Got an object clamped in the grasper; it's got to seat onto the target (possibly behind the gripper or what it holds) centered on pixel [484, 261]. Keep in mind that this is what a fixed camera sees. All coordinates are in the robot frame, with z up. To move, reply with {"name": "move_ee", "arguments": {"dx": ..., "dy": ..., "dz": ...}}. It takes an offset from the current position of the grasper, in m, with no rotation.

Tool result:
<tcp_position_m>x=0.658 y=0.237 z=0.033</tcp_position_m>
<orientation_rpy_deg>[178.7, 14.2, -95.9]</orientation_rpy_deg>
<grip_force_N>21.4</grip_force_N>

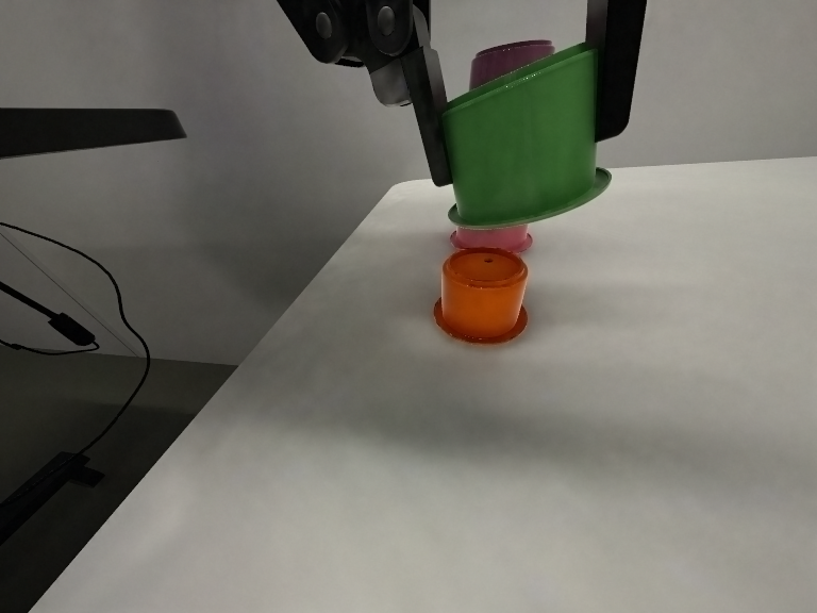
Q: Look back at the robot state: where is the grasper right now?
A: x=0.658 y=0.237 z=0.033

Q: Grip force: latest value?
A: 21.4 N

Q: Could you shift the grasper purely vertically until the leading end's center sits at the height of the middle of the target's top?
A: {"name": "move_ee", "arguments": {"dx": 0.000, "dy": 0.000, "dz": -0.031}}

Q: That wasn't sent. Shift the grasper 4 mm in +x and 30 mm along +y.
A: {"name": "move_ee", "arguments": {"dx": 0.004, "dy": 0.030, "dz": 0.000}}
